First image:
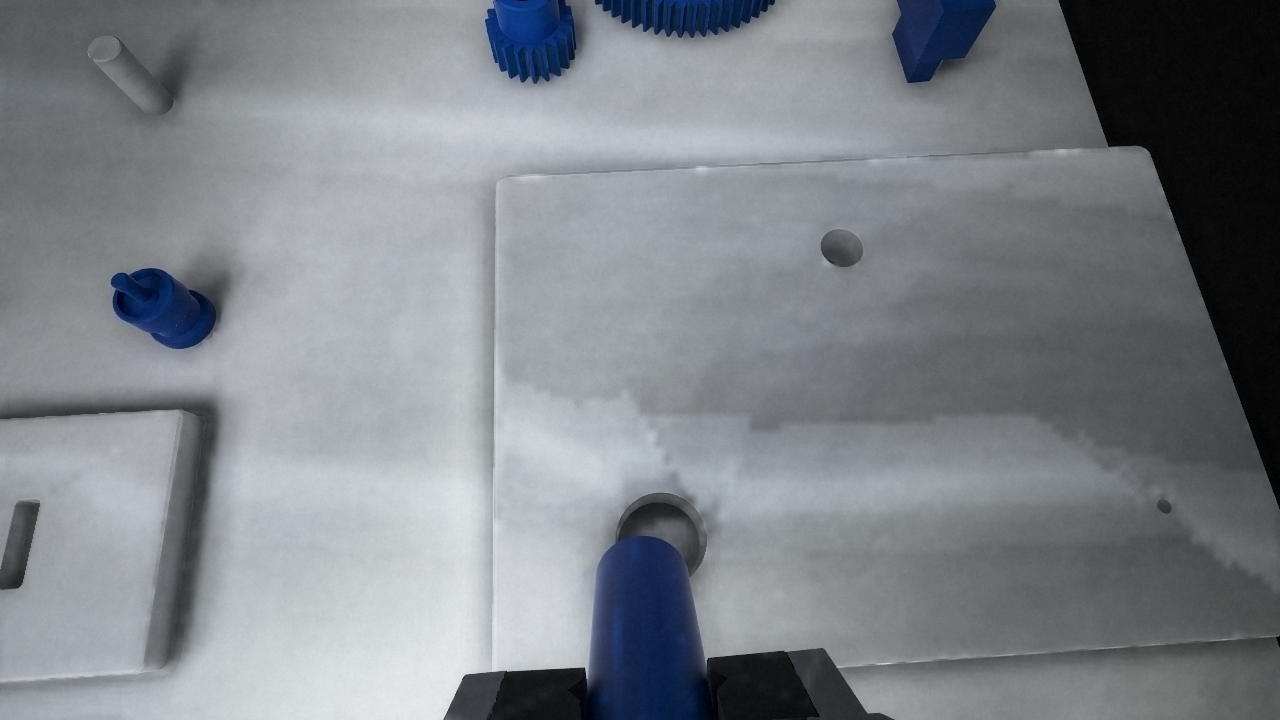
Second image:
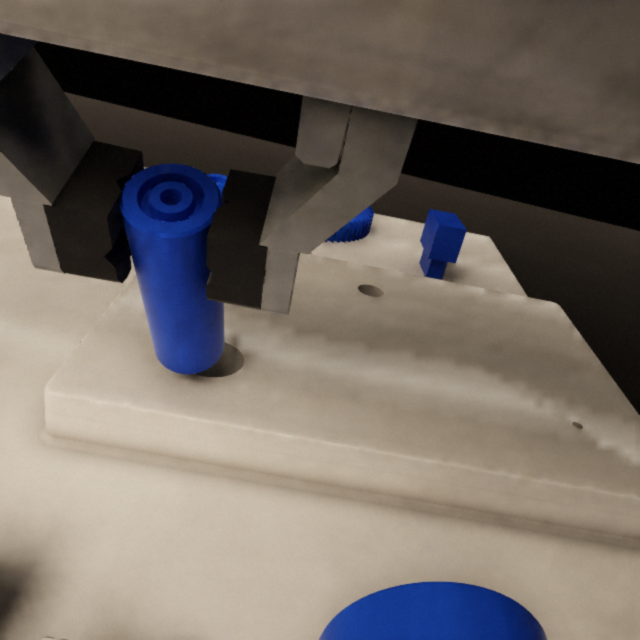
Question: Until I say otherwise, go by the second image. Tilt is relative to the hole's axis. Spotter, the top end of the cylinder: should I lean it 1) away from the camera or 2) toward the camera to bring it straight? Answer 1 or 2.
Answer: 1
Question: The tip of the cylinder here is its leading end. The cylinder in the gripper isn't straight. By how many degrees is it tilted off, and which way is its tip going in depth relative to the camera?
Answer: 29.2°, tip away from the camera
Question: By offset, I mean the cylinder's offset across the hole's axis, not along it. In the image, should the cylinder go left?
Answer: No
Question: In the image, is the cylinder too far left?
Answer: Yes
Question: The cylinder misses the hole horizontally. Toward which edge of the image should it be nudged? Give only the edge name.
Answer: right
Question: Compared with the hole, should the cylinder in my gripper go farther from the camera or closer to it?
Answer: It should go farther from the camera.
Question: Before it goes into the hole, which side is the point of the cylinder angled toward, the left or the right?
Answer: It's angled toward the right.
